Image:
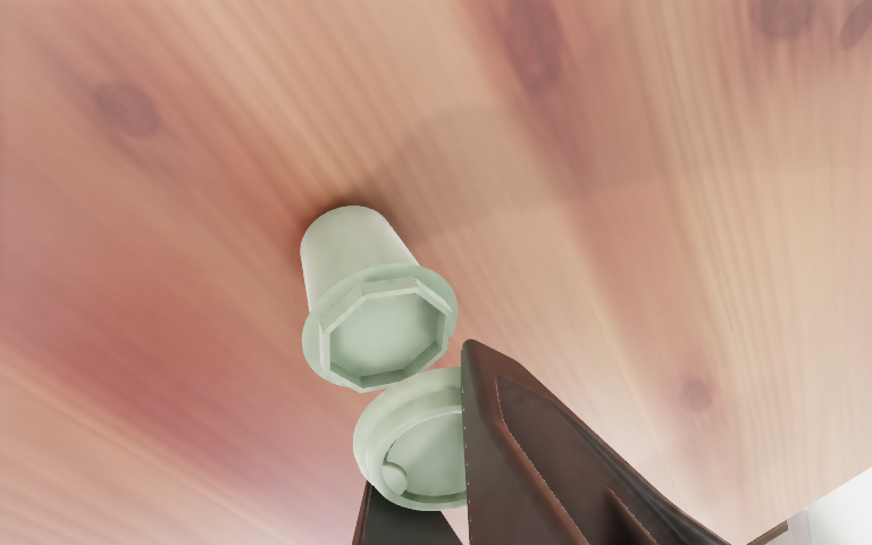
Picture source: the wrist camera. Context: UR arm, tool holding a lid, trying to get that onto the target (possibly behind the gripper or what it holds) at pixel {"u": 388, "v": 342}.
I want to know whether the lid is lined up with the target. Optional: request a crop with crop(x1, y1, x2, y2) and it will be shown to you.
crop(300, 230, 610, 540)
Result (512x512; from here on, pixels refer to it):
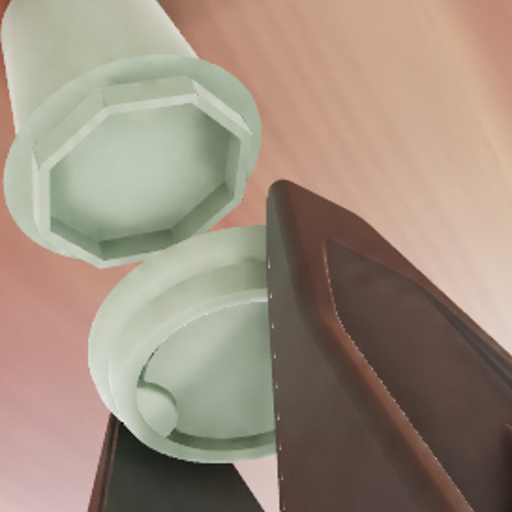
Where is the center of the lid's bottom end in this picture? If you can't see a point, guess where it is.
(237, 334)
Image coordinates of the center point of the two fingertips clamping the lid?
(239, 308)
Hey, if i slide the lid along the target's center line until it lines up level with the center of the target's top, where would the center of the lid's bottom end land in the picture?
(182, 210)
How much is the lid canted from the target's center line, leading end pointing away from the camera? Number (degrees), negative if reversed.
+4
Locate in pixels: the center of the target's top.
(146, 185)
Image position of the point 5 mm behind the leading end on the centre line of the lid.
(245, 366)
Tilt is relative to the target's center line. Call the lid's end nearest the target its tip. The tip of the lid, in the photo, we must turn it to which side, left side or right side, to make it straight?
left
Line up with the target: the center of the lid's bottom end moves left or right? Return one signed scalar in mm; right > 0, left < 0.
-3.1
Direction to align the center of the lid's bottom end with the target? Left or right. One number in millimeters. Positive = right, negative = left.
-3.1
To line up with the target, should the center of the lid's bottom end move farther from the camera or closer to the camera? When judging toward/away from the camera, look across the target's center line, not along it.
closer
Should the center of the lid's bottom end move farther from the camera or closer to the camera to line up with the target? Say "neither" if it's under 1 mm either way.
closer
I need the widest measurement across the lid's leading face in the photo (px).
300
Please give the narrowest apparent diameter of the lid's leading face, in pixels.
197
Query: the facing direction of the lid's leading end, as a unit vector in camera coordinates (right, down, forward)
[-0.17, -0.58, 0.80]
